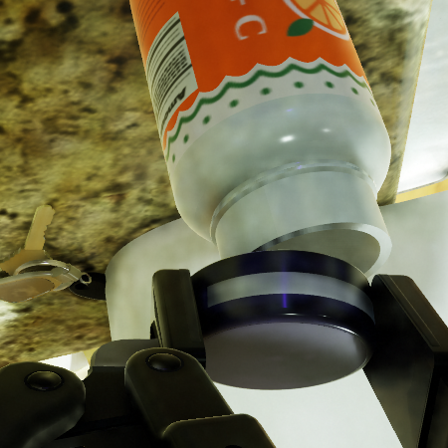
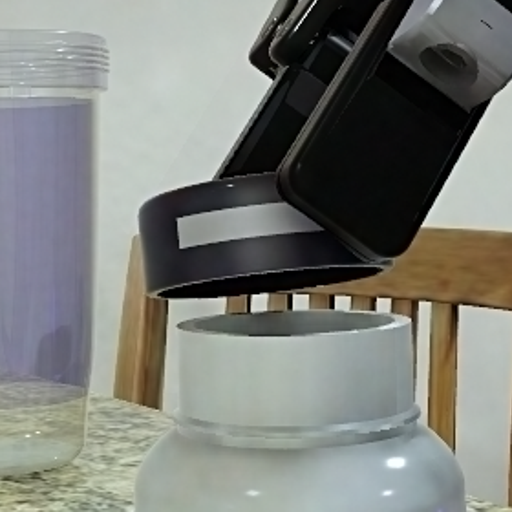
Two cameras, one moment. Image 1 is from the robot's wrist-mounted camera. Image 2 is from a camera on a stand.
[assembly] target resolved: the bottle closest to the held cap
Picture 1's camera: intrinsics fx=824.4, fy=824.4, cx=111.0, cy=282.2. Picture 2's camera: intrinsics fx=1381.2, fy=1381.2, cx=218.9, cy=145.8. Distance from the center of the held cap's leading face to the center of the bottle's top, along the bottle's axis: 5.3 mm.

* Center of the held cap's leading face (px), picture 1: (272, 295)
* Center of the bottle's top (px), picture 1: (308, 268)
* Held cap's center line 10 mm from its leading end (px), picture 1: (275, 338)
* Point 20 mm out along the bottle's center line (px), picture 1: (334, 351)
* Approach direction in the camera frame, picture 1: [-0.15, -0.87, 0.47]
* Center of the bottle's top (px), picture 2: (293, 321)
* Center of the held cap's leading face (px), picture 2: (270, 283)
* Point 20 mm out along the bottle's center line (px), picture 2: (289, 190)
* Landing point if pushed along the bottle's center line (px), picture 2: (271, 316)
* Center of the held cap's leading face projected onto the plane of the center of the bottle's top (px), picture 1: (267, 273)
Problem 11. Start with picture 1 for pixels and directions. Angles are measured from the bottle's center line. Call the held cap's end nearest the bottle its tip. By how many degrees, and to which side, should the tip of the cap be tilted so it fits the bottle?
11° to the left
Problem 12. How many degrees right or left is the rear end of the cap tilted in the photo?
11° left.
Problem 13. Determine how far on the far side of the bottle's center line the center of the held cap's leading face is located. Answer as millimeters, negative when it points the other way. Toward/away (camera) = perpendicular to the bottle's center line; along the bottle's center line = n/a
-2.9
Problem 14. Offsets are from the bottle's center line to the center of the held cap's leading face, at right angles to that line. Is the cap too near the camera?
Yes
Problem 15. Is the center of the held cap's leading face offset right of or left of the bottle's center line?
Left
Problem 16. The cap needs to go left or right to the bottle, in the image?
Right
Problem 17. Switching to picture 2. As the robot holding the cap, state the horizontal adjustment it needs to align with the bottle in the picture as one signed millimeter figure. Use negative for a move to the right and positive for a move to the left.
-3.4 mm
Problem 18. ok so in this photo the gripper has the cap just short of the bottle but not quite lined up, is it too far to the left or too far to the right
too far to the left
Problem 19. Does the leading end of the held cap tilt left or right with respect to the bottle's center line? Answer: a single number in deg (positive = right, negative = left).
5
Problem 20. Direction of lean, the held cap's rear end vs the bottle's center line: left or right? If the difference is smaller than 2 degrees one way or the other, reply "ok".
Left
